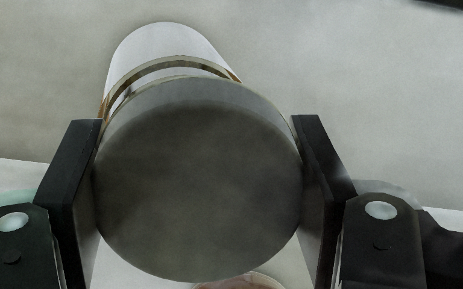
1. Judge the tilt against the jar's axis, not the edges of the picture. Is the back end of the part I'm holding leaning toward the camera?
No.
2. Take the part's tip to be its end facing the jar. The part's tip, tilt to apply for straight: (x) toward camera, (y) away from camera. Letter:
y
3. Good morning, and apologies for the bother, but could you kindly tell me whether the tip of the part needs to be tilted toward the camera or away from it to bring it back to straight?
Away
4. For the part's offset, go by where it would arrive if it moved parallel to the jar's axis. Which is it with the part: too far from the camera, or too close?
Too far from the camera, 0.7 mm.
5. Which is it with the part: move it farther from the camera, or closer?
Move it closer to the camera, 0.7 mm.
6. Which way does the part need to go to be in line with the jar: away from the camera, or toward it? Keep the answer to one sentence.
It needs to go toward the camera.
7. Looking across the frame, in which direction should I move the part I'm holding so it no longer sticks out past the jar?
To the left.
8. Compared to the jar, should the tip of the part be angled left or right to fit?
Left.
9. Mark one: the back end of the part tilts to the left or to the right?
left
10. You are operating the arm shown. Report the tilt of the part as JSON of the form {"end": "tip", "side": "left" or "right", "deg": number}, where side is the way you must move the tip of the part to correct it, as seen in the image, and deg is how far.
{"end": "tip", "side": "left", "deg": 7}
